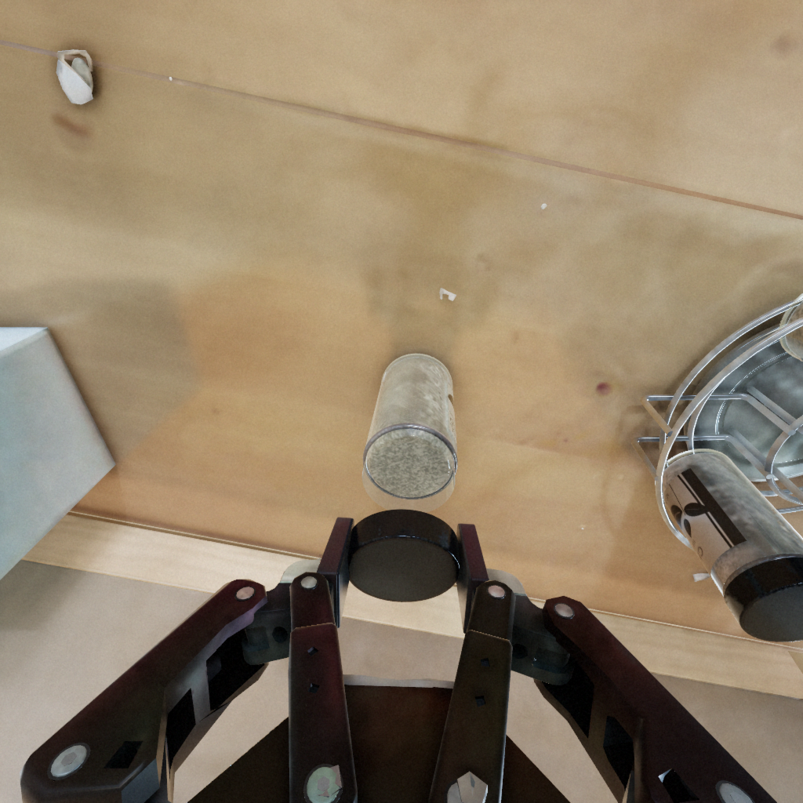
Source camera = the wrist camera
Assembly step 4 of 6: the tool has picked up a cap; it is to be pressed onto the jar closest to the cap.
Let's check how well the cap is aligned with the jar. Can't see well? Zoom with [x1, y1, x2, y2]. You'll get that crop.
[290, 390, 540, 640]
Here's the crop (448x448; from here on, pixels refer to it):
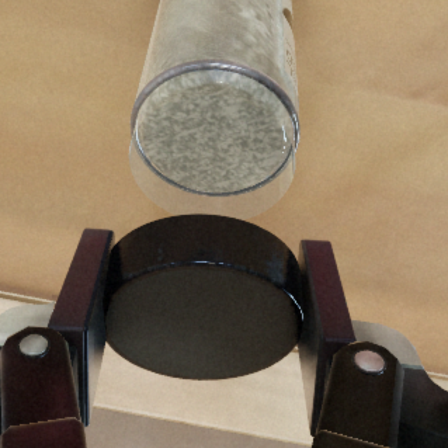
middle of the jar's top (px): (211, 163)
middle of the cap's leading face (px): (202, 277)
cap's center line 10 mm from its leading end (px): (200, 317)
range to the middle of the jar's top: 18.0 cm
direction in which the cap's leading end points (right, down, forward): [0.03, -0.59, 0.81]
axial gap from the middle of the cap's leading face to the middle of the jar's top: 20.4 mm
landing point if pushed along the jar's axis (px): (208, 211)
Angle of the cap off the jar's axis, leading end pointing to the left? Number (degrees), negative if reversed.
3
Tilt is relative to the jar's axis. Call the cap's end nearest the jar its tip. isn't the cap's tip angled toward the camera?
yes
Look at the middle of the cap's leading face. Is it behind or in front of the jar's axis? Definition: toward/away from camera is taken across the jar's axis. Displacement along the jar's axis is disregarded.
behind
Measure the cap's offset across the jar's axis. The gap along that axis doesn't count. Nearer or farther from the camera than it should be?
farther
